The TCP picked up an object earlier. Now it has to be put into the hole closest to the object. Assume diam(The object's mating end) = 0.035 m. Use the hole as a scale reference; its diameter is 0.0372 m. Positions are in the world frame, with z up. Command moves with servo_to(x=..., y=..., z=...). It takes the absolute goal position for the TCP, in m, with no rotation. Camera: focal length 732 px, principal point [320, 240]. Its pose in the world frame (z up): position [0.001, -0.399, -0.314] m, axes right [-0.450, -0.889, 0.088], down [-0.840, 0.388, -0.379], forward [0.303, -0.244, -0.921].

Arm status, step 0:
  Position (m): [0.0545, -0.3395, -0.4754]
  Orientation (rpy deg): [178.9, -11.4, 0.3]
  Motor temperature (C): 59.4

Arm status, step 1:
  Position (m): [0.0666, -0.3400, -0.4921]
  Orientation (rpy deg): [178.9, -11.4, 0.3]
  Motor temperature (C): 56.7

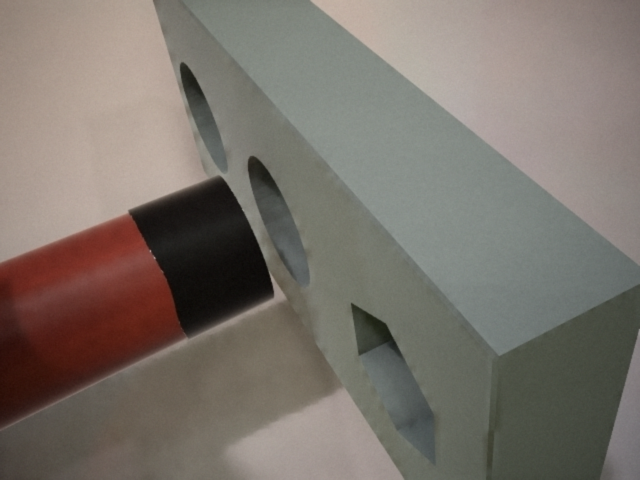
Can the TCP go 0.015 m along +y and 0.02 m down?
servo_to(x=0.0666, y=-0.3250, z=-0.5121)
